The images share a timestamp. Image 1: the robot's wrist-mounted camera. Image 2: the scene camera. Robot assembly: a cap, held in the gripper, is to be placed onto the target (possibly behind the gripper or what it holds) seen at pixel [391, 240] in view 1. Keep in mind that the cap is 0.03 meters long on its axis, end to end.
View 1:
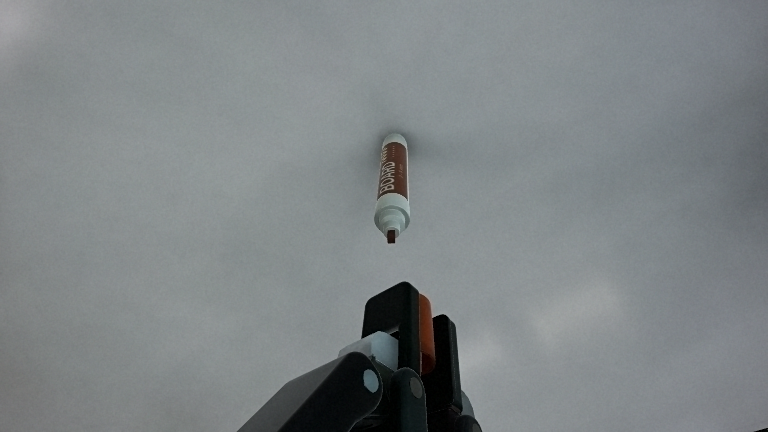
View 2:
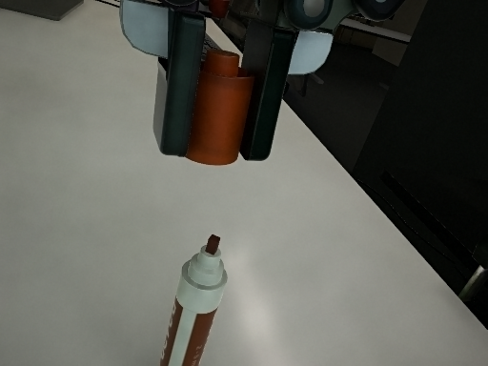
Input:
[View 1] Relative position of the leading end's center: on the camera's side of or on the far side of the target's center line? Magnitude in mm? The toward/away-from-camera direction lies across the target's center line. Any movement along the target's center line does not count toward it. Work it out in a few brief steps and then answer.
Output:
View 1: leading end at (408, 305), target at (391, 240)
View 2: leading end at (208, 153), target at (214, 237)
Let g be the gap along the axis, d the offset away from view 1's camera, and s the offset to the right in view 1
s ≈ 7.6 mm
In view 1 it looks 25.7 mm out along the axis: 0.6 g + 0.8 d - 0.03 s = 25.7
In view 2 it looks -8.9 mm across the axis (right is positive): -0.96 d - 0.29 s = -8.9
Solving: g = 33.9 mm, d = 7.0 mm
Answer: 7.0 mm to the far side

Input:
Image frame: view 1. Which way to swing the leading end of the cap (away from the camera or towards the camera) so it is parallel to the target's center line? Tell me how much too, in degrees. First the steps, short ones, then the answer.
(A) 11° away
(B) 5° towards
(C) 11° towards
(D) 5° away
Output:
If it were straight, the cap would be seen about 46° from end-on
It's seen about 51° from end-on
Its tail end leans 51 - 46 = 5° away from the camera, so its leading end points towards the camera
Answer: D

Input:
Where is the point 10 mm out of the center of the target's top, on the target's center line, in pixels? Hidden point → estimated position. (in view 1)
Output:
(390, 254)

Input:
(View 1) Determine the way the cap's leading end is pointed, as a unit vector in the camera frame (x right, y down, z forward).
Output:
[0.06, -0.63, 0.78]

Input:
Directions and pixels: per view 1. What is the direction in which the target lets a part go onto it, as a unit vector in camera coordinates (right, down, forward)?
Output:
[0.04, -0.55, 0.84]

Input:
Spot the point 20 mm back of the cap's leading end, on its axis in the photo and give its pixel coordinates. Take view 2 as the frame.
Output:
(218, 89)

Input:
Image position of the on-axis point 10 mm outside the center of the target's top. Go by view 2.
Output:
(221, 215)

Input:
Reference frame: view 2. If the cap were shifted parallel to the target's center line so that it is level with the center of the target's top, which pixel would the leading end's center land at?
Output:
(187, 239)

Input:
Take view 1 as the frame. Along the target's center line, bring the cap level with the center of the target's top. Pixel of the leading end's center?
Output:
(407, 252)

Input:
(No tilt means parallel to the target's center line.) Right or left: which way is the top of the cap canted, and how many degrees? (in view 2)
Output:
Left, 5 degrees

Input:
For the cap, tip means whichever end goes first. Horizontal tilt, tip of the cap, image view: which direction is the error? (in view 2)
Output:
Right

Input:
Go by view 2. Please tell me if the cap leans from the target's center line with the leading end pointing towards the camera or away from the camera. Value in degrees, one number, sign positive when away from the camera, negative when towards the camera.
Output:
-3

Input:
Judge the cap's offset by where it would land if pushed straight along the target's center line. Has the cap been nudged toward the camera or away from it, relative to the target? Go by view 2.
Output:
Toward it

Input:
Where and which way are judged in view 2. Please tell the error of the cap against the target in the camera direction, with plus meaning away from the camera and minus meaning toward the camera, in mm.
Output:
-4.9 mm
